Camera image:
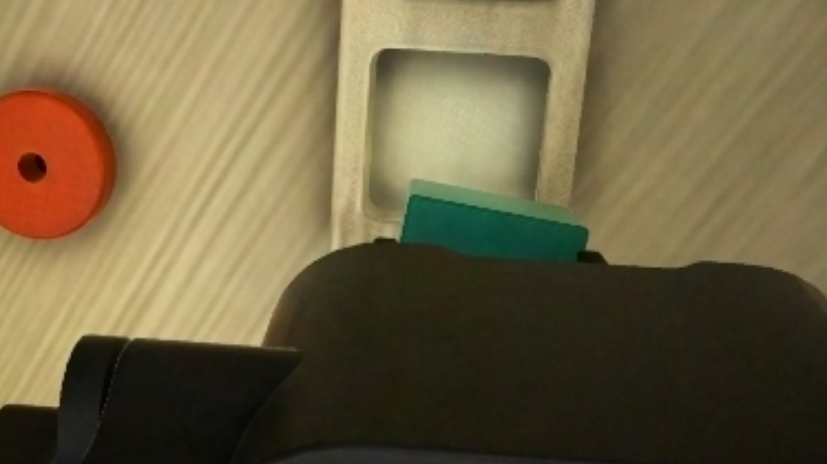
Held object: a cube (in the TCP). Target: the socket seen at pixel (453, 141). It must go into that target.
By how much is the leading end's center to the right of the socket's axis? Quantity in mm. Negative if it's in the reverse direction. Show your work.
Leading end at (474, 266), socket at (453, 141)
Gap along the axis ≈ 21.1 mm
Pushed straight in, it lands at (477, 242)
Its miss has a component of 28.1 px to the right
Scale that way ≈ 4.45 px/mm
Offset = 28.1 / 4.45 = 6.3 mm
Answer: 6.3
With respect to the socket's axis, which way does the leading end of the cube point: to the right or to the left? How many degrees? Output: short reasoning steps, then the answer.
Leading end at (474, 266)
10 mm back along its center line: (477, 277)
If it were straight, that would be at (472, 279)
The difference has a component of 4.3 px to the right
At about 5.04 px/mm, that's 4.3 / 5.04 = 0.9 mm
Its back end leans asin(0.9 / 10) = 5° that way, so its leading end points to the left
Answer: Left, 5°
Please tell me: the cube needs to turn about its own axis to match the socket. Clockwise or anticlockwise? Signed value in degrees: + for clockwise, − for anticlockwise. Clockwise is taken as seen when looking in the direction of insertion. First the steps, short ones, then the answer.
Across its leading end, its midline runs from (395, 251) to (553, 281)
Matched to the socket, that would run from (394, 260) to (555, 272)
So it's rolled about 7° clockwise
Answer: -7
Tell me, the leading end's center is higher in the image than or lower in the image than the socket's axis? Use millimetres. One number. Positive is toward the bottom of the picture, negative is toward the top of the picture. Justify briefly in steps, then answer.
Leading end at (474, 266), socket at (453, 141)
Gap along the axis ≈ 21.1 mm
Pushed straight in, it lands at (477, 242)
Its miss has a component of 99.6 px toward the bottom of the picture
Scale that way ≈ 4.34 px/mm
Offset = 99.6 / 4.34 = 22.9 mm
Answer: 22.9
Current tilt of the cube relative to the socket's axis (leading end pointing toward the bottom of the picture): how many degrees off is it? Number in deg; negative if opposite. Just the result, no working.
3
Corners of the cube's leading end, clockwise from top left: (410, 176), (571, 207), (536, 353), (381, 322)
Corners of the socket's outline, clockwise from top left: (370, 46), (554, 58), (534, 235), (359, 219)
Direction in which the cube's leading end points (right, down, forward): [0.08, -0.23, 0.97]
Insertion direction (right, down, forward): [0.17, -0.28, 0.95]
